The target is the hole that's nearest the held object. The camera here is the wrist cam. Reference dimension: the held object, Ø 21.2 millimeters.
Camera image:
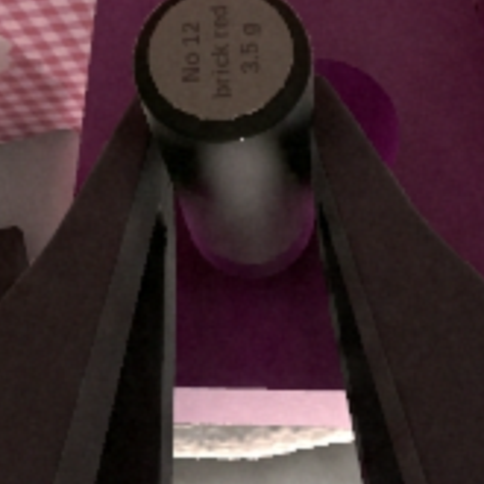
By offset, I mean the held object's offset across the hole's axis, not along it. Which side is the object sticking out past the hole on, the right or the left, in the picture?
left
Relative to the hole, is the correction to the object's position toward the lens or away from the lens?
Away from the lens
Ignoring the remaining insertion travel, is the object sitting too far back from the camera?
No.
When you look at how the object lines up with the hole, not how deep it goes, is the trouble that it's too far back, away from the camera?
No
